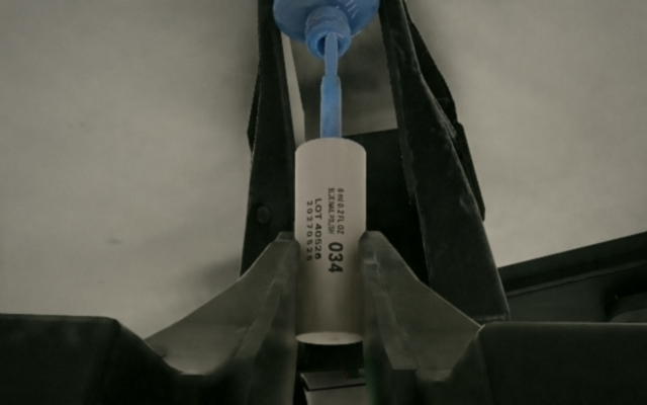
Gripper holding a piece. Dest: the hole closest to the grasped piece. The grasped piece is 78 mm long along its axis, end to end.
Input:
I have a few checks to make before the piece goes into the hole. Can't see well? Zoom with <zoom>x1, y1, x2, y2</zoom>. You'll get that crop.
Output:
<zoom>250, 0, 430, 180</zoom>
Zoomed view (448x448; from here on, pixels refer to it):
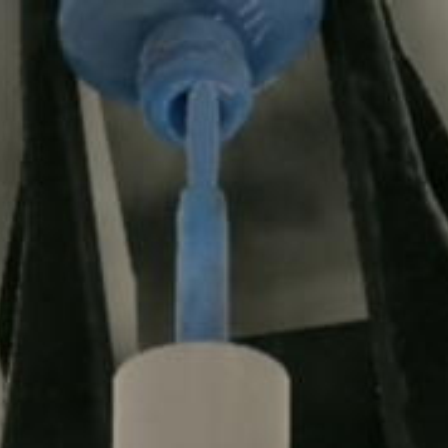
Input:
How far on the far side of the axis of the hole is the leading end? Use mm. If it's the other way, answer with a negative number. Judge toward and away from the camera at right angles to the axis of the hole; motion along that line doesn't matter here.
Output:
-9.9
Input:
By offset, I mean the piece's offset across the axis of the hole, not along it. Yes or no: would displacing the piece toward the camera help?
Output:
No
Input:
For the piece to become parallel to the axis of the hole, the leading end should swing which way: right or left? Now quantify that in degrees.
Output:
4 degrees left
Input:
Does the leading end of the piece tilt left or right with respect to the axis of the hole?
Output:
Right
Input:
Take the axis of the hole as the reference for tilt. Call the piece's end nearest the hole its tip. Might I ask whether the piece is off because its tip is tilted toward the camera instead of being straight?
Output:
Yes
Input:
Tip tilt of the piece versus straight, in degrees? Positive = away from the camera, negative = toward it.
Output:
-19°
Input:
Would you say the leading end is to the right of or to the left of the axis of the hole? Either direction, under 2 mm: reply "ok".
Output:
ok
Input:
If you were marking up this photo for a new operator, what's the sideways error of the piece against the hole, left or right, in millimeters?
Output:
Right, 1.0 mm
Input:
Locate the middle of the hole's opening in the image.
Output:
(196, 114)
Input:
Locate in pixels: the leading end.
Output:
(203, 84)
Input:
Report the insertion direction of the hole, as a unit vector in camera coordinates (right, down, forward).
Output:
[-0.04, -0.75, 0.66]
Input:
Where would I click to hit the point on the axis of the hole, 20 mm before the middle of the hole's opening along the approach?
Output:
(206, 227)
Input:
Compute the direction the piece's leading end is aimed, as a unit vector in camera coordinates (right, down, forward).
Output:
[0.01, -0.93, 0.38]
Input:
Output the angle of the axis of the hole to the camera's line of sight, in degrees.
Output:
35
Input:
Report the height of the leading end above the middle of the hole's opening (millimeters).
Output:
9.1
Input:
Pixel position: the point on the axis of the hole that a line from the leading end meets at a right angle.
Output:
(200, 163)
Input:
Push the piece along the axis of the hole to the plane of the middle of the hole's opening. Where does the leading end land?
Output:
(198, 35)
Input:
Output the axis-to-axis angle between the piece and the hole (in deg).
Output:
20
